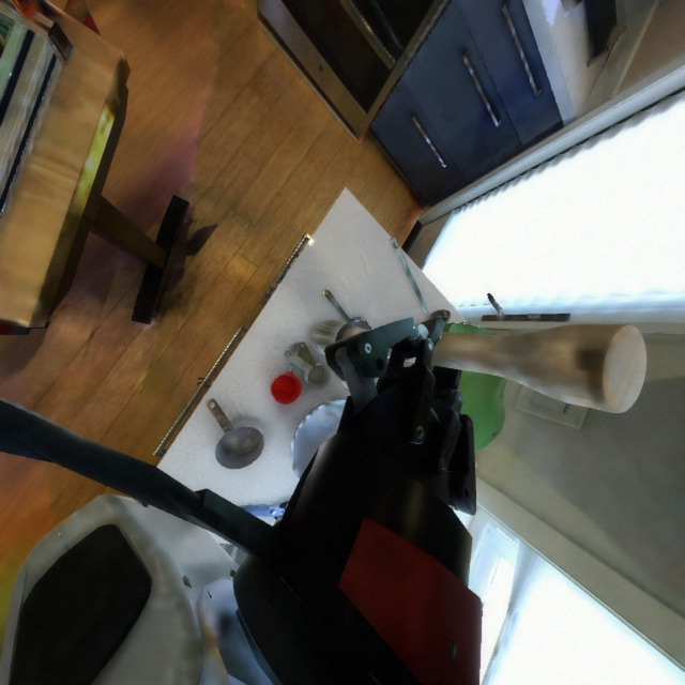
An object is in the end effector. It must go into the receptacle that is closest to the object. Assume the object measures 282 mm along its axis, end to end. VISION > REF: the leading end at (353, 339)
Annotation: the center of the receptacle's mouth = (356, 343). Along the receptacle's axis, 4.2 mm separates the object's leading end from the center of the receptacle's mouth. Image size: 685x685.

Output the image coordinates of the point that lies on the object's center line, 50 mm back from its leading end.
(367, 340)

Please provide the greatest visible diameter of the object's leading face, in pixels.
25 px

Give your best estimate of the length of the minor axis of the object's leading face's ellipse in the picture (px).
23 px

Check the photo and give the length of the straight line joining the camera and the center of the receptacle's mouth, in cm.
35.4 cm

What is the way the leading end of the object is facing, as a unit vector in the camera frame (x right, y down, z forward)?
[-0.34, -0.06, 0.94]

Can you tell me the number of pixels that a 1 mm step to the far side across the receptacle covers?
0.5

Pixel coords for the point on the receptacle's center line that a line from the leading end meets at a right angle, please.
(357, 343)

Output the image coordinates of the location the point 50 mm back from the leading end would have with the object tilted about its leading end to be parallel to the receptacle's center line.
(370, 342)

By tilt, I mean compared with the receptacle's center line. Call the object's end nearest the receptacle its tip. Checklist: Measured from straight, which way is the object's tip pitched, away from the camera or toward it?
The tip is pitched 6° away from the camera.

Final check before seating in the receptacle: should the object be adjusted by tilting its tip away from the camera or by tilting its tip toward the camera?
It should be adjusted by tilting its tip 6° toward the camera.

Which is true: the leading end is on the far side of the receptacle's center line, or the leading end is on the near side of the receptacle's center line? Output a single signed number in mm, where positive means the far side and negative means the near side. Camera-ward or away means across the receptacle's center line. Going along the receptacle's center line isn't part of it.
-8.5

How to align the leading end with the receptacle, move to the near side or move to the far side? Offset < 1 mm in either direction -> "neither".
far side

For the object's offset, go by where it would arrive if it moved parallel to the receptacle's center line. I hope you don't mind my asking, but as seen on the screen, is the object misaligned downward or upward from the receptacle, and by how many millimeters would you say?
Upward, 6.6 mm

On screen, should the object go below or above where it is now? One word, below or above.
below

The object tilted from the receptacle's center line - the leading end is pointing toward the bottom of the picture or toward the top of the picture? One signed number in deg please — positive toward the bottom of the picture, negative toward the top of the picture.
+1
